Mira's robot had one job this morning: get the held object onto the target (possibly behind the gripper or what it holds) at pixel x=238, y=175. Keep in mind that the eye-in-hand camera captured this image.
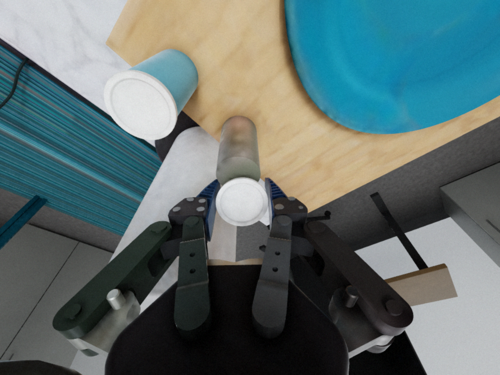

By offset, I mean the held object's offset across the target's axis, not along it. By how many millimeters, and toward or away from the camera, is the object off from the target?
10.1 mm away from the camera.

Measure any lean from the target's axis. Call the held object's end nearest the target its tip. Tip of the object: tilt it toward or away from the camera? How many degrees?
Toward, 22°

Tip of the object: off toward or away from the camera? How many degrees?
Away, 22°

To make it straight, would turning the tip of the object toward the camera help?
Yes

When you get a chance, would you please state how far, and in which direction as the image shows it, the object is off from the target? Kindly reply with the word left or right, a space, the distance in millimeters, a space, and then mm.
right 3.3 mm

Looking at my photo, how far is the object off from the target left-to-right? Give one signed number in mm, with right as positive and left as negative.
+3.3 mm
